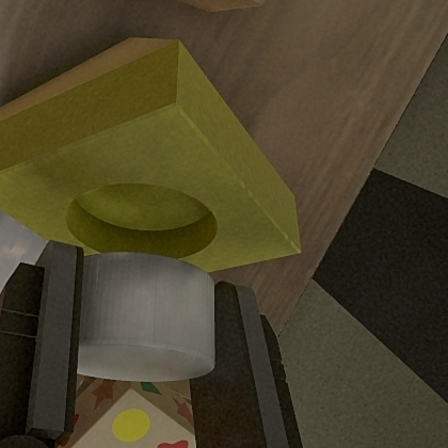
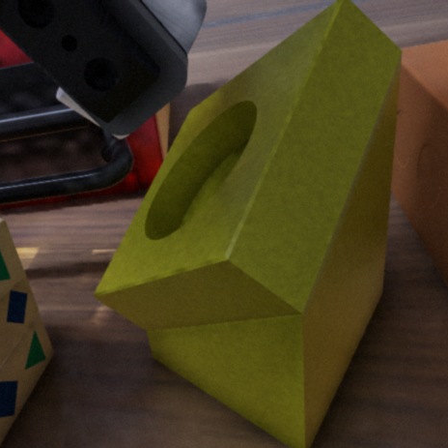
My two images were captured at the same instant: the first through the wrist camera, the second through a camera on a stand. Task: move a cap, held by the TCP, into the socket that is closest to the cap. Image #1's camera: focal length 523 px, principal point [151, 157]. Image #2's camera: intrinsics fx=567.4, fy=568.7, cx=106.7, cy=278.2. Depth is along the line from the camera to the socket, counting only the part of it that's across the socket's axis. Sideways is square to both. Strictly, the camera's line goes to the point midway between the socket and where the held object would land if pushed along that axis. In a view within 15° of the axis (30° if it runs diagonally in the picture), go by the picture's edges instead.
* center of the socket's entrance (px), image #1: [141, 226]
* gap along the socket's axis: 22.6 mm
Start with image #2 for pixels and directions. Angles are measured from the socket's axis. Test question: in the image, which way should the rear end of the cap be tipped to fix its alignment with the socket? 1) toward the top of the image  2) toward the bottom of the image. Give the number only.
1
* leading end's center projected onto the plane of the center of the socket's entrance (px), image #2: [229, 128]
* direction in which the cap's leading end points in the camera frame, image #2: [0.84, 0.46, 0.28]
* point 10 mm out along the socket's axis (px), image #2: [166, 147]
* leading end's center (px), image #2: [159, 72]
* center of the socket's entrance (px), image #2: [196, 170]
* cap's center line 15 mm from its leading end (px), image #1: [130, 348]
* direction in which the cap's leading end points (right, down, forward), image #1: [0.05, -0.84, 0.55]
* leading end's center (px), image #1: [135, 282]
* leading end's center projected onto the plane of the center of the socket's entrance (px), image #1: [142, 201]
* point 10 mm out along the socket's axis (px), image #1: [138, 259]
